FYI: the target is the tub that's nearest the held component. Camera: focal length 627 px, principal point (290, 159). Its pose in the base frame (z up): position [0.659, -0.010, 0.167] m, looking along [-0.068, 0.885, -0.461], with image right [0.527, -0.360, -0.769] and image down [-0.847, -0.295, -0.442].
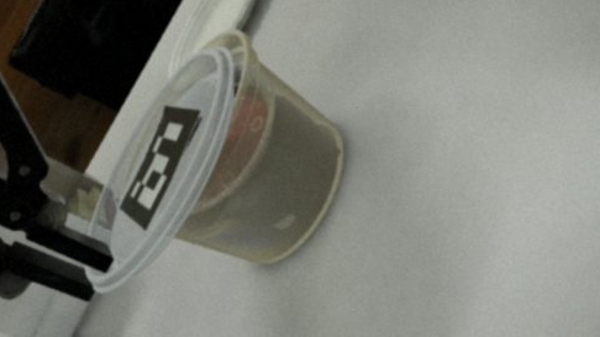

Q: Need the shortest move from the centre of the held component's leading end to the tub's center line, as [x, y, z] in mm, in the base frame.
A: [14.7, 30.0, 0.0]
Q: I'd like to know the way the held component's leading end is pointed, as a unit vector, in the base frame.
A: [0.01, -0.03, -1.00]
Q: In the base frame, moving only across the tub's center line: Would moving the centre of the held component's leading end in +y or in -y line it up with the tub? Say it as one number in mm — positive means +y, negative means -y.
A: +30
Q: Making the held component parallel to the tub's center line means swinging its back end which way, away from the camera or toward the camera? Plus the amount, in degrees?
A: Toward, 1 deg
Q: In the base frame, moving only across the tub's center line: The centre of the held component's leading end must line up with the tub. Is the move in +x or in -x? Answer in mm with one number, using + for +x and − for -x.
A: +15
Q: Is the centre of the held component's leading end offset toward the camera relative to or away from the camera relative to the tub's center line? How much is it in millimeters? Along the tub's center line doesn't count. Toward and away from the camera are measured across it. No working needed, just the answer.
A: Toward, 27 mm
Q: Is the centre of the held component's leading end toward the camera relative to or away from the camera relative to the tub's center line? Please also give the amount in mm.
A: Toward, 27 mm
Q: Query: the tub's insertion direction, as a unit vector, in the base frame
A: [0.00, 0.00, -1.00]
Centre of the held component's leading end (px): (169, 170)
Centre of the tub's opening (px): (177, 128)
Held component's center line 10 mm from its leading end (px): (150, 160)
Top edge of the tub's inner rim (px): (229, 33)
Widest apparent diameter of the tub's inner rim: 220 px
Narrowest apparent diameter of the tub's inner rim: 67 px
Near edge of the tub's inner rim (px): (214, 143)
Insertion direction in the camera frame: [0.77, 0.44, 0.46]
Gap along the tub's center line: 3 mm
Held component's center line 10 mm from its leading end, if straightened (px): (150, 160)
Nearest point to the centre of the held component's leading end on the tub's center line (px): (173, 126)
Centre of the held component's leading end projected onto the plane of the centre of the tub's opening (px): (174, 172)
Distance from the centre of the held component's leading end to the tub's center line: 33 mm
